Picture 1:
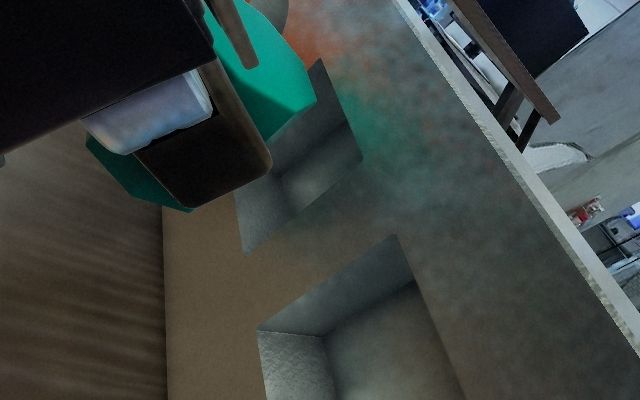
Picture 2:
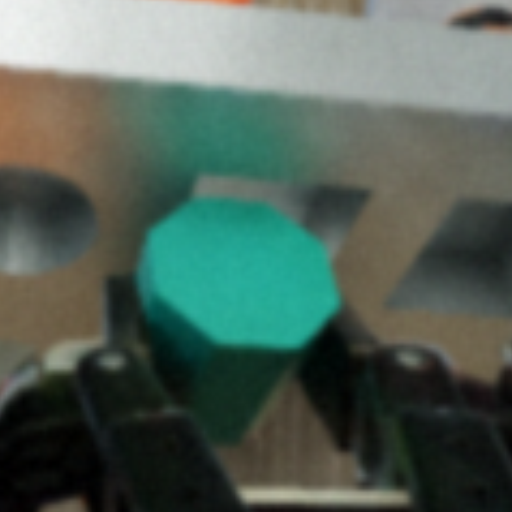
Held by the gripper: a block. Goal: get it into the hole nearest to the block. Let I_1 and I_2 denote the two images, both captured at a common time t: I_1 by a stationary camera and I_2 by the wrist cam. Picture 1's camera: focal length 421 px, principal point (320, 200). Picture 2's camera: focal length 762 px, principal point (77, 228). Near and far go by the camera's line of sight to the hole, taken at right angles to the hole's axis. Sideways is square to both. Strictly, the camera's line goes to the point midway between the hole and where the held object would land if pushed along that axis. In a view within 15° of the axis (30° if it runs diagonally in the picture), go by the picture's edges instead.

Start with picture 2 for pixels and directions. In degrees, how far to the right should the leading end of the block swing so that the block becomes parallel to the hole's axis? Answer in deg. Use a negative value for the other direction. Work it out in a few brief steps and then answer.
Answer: Leading end at (207, 257)
30 mm back along its center line: (223, 372)
If it were straight, that would be at (219, 372)
The difference has a component of 3.9 px to the right
At about 4.95 px/mm, that's 3.9 / 4.95 = 0.8 mm
Its rear end leans asin(0.8 / 30) = 2° that way, so its leading end points to the left
Answer: 2

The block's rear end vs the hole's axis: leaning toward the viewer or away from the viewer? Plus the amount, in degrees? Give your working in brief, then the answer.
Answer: If it were straight, the block would be seen about 52° from end-on
It's seen about 52° from end-on
Its rear end leans 52 - 52 = 0°
Answer: 0°

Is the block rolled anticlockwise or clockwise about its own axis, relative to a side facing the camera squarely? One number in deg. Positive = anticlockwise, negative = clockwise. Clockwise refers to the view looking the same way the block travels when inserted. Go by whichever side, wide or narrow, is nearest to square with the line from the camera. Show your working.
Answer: Across its leading end, its midline runs from (168, 254) to (245, 260)
Square to the camera, that would run from (167, 263) to (247, 252)
So it's rolled about 19° clockwise
Answer: -19

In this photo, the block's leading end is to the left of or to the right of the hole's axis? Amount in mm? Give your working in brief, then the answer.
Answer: Leading end at (207, 257), hole at (259, 244)
Gap along the axis ≈ 2.3 mm
Pushed straight in, it lands at (206, 250)
Its miss has a component of 53.2 px to the left
Scale that way ≈ 4.41 px/mm
Offset = 53.2 / 4.41 = 12.1 mm
Answer: 12.1 mm left

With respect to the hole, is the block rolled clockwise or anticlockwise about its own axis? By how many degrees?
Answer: 1° clockwise
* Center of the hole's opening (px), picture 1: (282, 156)
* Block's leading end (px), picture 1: (259, 131)
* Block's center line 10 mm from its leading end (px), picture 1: (230, 115)
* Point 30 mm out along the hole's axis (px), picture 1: (176, 104)
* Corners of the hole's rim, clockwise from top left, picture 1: (320, 56), (364, 159), (244, 258), (227, 154)
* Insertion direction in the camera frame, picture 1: [0.68, 0.29, 0.67]
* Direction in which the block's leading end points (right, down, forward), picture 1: [0.67, 0.28, 0.69]
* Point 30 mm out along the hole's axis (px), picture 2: (278, 357)
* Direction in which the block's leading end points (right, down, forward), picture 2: [0.00, -0.75, 0.66]
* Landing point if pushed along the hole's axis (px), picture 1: (266, 134)

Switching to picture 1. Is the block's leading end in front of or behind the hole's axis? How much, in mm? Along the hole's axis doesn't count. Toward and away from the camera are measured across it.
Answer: 11.6 mm behind

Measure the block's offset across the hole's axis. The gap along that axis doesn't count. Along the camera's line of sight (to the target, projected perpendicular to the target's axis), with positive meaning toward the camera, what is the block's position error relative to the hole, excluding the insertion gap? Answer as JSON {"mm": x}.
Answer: {"mm": -11.6}

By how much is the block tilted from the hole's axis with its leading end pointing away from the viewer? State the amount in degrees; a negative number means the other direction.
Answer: 1
